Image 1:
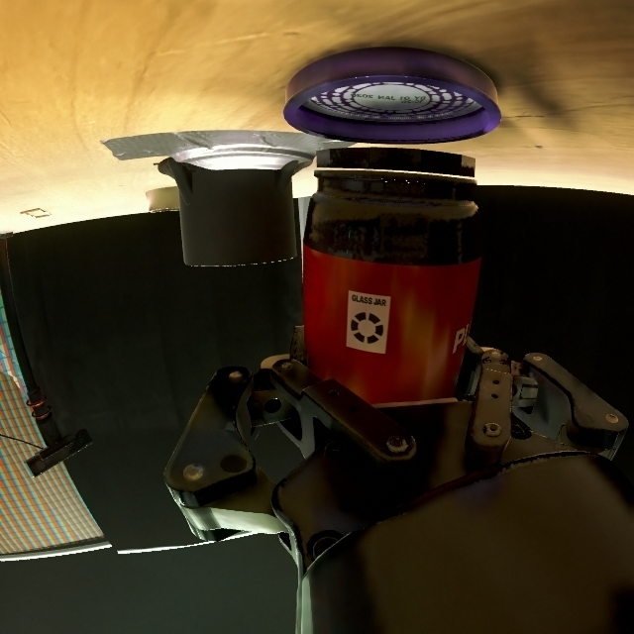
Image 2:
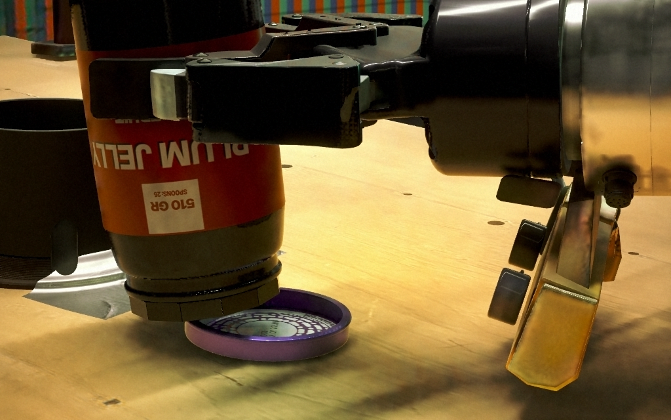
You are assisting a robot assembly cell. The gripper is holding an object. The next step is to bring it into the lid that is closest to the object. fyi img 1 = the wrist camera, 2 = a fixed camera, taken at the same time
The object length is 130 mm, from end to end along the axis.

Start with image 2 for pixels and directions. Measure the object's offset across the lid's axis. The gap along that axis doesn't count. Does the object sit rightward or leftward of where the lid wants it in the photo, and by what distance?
Leftward, 24 mm

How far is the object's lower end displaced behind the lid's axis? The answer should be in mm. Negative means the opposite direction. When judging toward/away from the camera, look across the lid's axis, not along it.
0

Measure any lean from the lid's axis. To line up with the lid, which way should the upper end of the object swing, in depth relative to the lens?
Toward the lens

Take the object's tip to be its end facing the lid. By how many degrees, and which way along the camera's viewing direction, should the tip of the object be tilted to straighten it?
3° away from the camera

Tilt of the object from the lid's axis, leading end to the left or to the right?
right

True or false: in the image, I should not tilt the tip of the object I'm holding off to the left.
False
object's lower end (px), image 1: x=396, y=151
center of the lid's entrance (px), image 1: x=392, y=119
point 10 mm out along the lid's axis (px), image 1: x=393, y=149
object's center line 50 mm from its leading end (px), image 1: x=390, y=275
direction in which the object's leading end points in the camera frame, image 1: [-0.01, -0.90, -0.43]
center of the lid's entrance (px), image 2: x=267, y=312
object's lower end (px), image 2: x=206, y=298
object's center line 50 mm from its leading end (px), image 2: x=189, y=175
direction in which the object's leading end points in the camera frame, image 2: [0.11, 0.97, 0.22]
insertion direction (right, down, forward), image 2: [-0.03, 0.97, 0.26]
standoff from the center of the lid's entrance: 6 mm
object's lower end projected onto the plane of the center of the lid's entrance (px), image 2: x=206, y=312
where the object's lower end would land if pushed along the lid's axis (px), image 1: x=395, y=137
